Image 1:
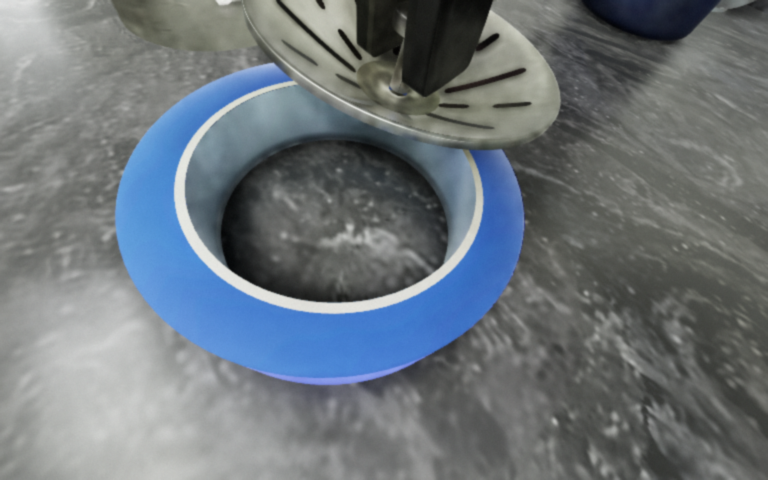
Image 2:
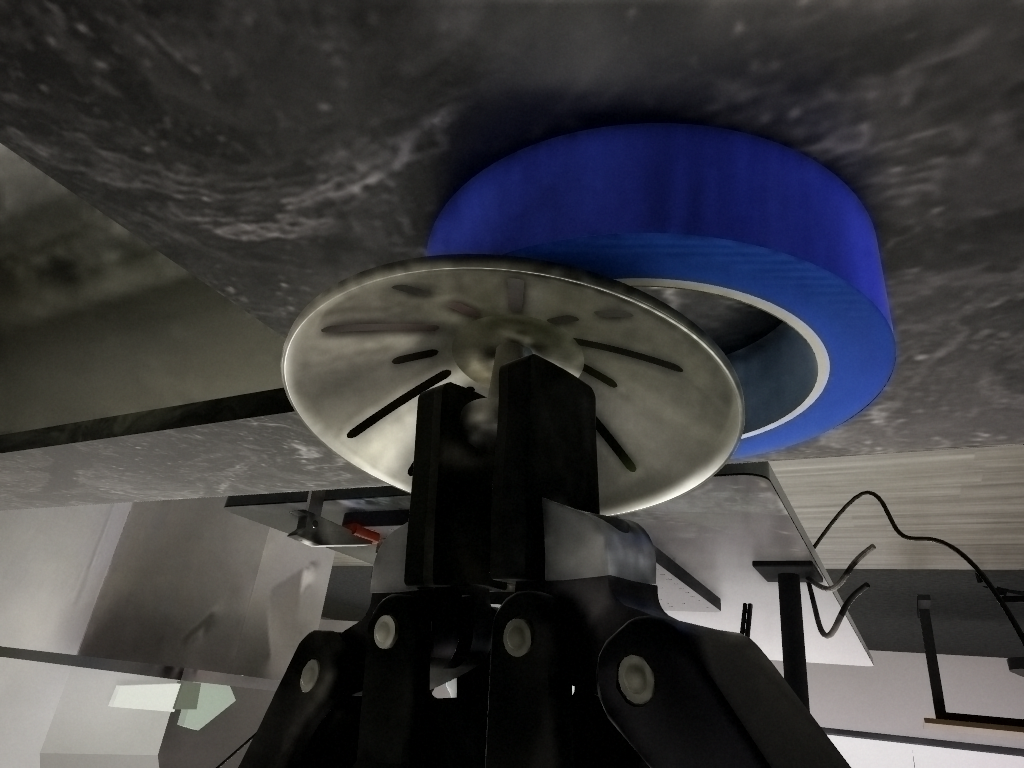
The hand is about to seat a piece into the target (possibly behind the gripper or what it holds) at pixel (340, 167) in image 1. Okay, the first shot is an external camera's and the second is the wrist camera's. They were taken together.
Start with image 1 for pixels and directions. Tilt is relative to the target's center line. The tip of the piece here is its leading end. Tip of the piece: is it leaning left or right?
Left.
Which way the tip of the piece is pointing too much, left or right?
It points too much to the left.
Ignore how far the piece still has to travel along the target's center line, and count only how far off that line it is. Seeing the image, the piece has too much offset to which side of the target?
The right
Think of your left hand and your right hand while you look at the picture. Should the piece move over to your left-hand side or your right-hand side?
It should move over to the left-hand side.
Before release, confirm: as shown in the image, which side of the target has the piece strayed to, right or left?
Right
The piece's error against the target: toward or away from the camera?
Away
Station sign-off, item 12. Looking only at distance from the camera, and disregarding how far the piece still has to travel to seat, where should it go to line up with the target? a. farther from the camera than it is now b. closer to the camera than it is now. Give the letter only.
b
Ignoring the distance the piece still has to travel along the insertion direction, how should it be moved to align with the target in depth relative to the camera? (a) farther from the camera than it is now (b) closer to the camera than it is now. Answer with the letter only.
b
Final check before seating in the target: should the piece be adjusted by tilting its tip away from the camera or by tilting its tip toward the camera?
It should be adjusted by tilting its tip 2° away from the camera.
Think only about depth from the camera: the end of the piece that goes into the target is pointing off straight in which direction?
Toward the camera
